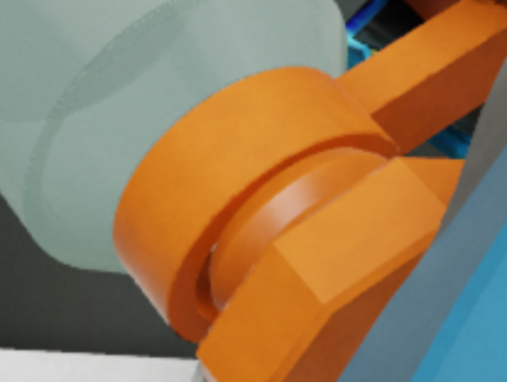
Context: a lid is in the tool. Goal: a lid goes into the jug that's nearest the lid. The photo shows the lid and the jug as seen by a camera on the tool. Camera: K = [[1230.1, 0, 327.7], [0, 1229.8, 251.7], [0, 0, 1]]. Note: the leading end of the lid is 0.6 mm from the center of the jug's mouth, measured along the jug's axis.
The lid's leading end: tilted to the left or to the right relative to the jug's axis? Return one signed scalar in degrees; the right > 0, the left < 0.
0.3
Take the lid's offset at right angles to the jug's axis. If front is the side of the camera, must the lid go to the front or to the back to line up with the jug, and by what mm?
To the back, 5 mm.
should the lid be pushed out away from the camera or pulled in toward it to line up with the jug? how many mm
pushed out away from the camera, 5 mm
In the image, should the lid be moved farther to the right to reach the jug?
No
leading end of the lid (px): [294, 224]
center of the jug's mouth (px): [290, 243]
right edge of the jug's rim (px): [377, 169]
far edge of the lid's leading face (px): [323, 259]
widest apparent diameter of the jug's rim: 228 px
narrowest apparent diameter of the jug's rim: 103 px
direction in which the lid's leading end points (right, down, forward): [-0.59, -0.69, 0.43]
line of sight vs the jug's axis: 63.2 deg
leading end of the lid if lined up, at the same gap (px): [292, 246]
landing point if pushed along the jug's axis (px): [291, 221]
